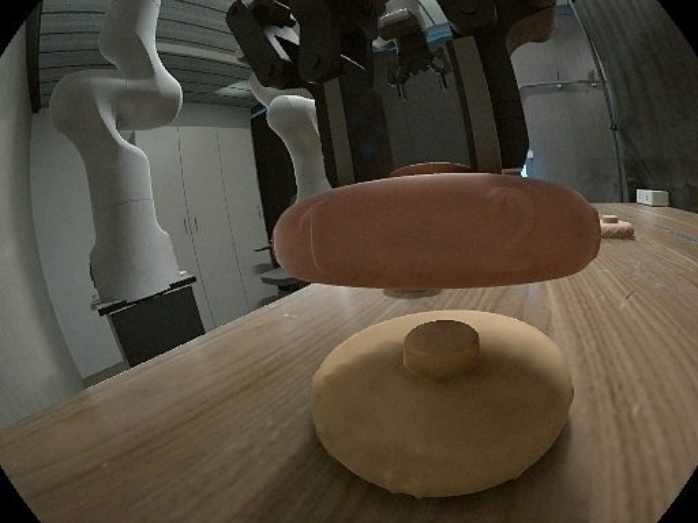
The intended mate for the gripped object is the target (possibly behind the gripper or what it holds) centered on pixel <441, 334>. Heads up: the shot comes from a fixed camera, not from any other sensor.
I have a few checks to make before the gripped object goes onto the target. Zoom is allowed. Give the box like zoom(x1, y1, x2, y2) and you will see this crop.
zoom(220, 93, 650, 523)
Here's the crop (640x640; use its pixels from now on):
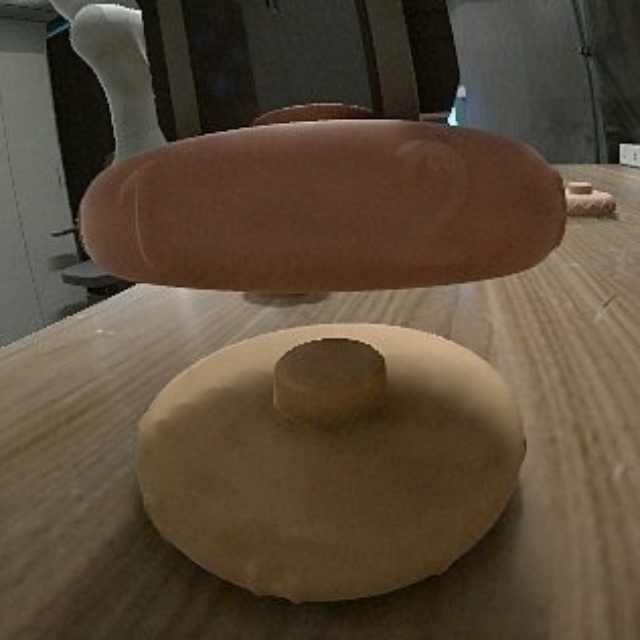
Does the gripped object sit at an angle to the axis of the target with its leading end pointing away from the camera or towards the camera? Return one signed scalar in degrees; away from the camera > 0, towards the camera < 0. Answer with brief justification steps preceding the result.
If it were straight, the gripped object would be seen about 75° from end-on
It's seen about 85° from end-on
Its top leans 85 - 75 = 10° away from the camera, so its leading end points towards the camera
Final answer: -10
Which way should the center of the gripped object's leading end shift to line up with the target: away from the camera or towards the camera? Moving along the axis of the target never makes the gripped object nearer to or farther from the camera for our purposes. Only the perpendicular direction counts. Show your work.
Leading end at x=323, y=261, target at x=329, y=359
Gap along the axis ≈ 25.1 mm
Pushed straight on, it lands at x=329, y=377
Its miss has a component of 18.0 px towards the camera
Scale that way ≈ 2.28 px/mm
Offset = 18.0 / 2.28 = 7.9 mm
Final answer: Away
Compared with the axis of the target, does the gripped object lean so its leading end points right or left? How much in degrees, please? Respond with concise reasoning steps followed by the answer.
Leading end at x=323, y=261
20 mm back along its center line: x=318, y=154
If it were straight, that would be at x=311, y=153
The difference has a component of 6.4 px right
At about 5.37 px/mm, that's 6.4 / 5.37 = 1.2 mm
Its top leans asin(1.2 / 20) = 3° that way, so its leading end points left
Final answer: Left, 3 degrees
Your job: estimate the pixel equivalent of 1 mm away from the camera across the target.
2.1
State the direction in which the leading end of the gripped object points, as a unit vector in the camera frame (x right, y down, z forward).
[0.04, 1.00, 0.05]
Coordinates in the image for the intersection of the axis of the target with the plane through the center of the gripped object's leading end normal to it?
x=323, y=250
